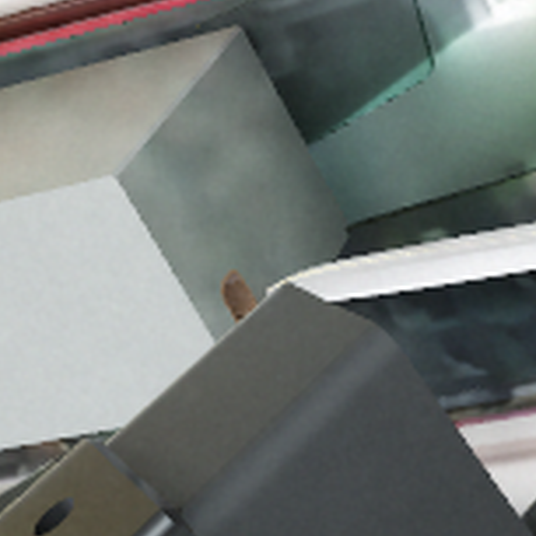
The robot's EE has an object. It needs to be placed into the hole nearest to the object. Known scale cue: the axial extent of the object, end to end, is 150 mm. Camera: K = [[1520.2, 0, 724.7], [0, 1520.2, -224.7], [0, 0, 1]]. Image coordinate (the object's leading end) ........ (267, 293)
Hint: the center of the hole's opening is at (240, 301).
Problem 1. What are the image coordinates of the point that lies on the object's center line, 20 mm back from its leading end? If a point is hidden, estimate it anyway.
(380, 273)

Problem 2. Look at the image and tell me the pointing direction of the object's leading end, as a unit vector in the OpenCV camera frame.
[-0.84, 0.28, 0.46]

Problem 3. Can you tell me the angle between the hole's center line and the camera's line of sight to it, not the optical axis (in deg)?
52.4 degrees

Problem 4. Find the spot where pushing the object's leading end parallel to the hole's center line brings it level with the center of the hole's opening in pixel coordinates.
(253, 296)

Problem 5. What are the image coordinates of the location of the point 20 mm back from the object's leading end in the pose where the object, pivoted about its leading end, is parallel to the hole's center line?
(398, 266)

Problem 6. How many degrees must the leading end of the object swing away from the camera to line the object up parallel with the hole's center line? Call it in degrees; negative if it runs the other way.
-10.8

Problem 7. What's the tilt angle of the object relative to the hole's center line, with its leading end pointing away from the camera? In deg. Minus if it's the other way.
+10.8

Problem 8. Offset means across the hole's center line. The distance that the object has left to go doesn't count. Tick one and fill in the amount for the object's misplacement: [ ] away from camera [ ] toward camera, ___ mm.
Away from camera, 2.8 mm

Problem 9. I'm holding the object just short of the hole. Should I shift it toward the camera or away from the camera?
I should shift it toward the camera.

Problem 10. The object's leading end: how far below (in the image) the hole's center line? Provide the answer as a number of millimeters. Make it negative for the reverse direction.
-0.3
